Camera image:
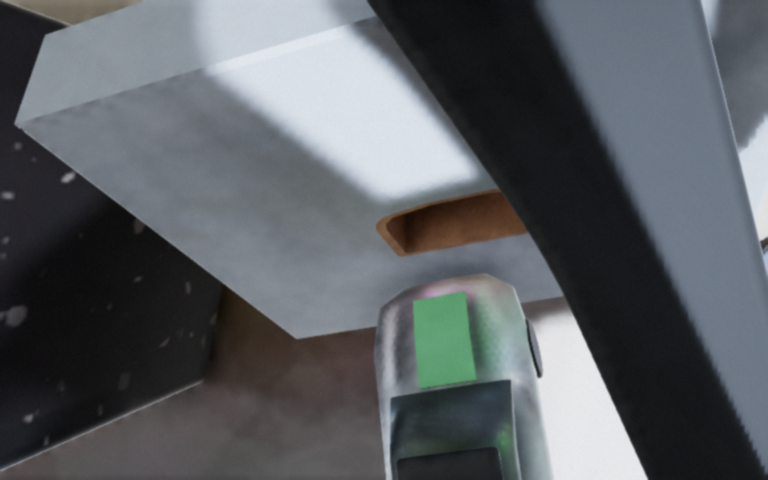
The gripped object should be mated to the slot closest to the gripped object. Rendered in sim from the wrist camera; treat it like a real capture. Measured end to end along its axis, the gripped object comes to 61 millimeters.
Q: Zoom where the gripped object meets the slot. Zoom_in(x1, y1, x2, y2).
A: zoom_in(250, 60, 670, 480)
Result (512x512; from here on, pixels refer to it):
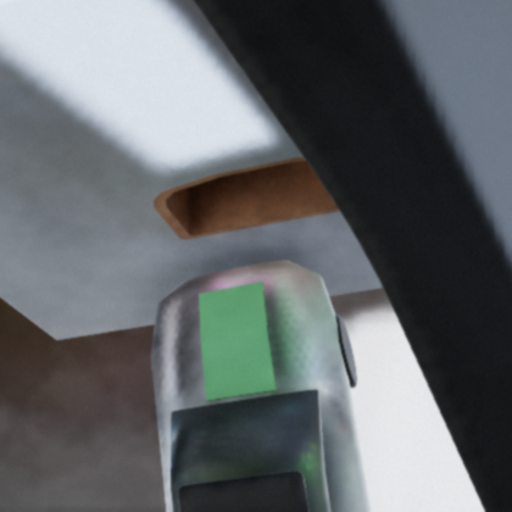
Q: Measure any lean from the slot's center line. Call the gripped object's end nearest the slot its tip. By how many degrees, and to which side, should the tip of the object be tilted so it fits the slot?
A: 2° to the right
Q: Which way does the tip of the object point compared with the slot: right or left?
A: Left
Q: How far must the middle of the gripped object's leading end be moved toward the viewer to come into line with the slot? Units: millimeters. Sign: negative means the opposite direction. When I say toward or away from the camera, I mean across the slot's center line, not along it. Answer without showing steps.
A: 11.0
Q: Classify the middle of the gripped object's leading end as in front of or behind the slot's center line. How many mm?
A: Behind, 11.0 mm
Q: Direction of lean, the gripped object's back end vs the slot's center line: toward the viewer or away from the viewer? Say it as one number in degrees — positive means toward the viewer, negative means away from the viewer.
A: -3
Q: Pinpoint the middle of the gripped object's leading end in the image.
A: [237, 272]
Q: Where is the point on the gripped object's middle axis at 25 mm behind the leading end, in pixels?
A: [263, 467]
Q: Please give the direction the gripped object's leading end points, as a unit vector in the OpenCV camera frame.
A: [-0.08, -0.89, 0.45]
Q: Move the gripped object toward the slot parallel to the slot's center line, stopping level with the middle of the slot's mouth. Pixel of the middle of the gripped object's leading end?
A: [234, 241]
